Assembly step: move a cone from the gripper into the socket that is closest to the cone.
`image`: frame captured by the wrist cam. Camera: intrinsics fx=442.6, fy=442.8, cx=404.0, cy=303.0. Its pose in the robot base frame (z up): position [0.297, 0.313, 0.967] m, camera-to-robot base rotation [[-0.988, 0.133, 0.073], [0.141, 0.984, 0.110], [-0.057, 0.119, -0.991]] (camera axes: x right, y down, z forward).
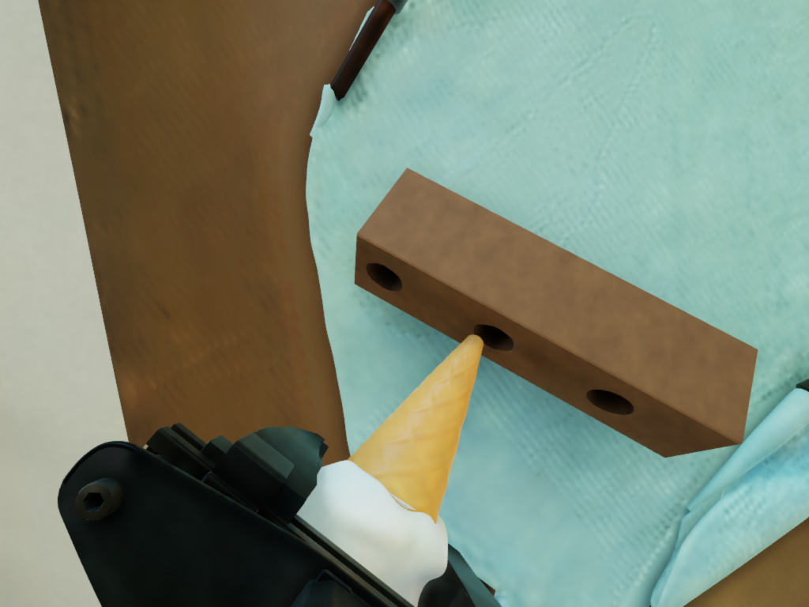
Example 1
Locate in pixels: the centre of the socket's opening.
[493, 337]

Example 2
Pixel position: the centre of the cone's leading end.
[477, 336]

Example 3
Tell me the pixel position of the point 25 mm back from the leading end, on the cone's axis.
[439, 404]

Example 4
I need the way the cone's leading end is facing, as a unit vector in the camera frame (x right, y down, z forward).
[0.52, -0.78, 0.36]

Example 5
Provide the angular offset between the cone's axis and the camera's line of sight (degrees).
67.4

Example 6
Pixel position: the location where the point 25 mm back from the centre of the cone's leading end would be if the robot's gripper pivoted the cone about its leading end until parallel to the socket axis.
[443, 404]

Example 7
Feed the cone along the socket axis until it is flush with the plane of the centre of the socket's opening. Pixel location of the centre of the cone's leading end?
[482, 328]

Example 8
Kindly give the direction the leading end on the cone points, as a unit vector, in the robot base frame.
[-0.59, -0.65, -0.48]

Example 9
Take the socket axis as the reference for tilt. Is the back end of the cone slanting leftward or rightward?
It slants leftward.

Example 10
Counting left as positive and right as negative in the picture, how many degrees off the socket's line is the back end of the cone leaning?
2.2°

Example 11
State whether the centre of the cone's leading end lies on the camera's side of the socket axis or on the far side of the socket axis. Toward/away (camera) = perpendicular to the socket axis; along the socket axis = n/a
Camera's side

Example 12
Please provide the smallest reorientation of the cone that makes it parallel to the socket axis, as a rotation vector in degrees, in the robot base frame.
[3, -3, 1]

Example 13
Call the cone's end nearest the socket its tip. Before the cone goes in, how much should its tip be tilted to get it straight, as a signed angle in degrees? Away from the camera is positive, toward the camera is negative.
+4.1°

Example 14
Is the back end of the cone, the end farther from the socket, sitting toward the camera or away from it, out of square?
Away from it
